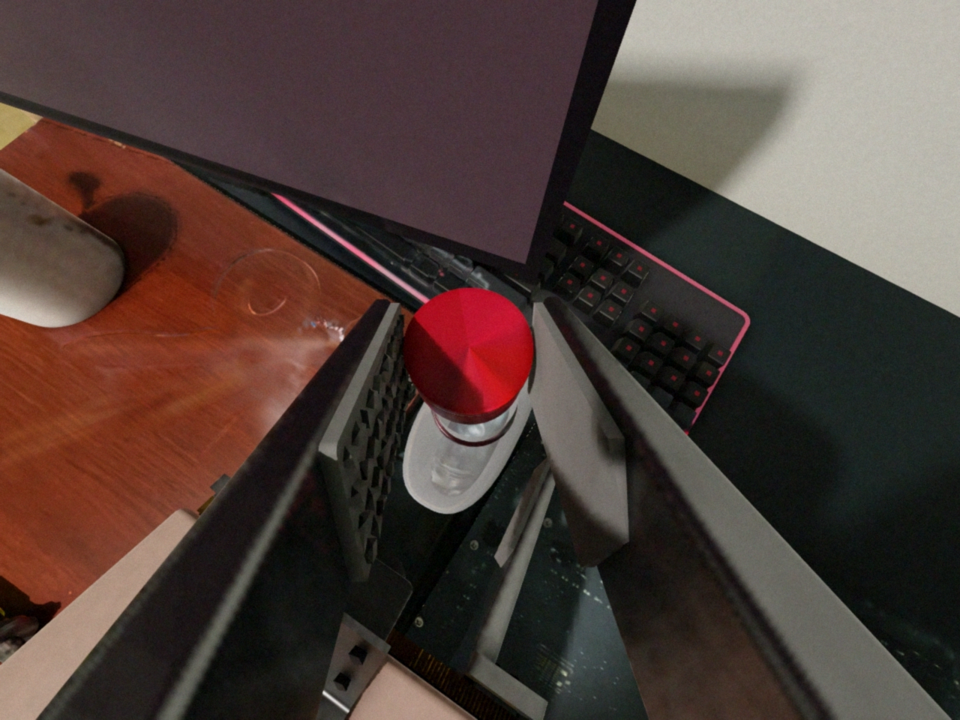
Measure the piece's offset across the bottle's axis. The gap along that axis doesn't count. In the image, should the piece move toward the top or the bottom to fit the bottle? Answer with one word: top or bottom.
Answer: bottom
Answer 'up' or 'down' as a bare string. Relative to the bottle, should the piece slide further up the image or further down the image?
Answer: down
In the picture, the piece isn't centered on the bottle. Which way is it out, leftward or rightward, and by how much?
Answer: Leftward, 1.6 mm
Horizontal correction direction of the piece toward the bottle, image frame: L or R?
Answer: R
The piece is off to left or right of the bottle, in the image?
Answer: Left
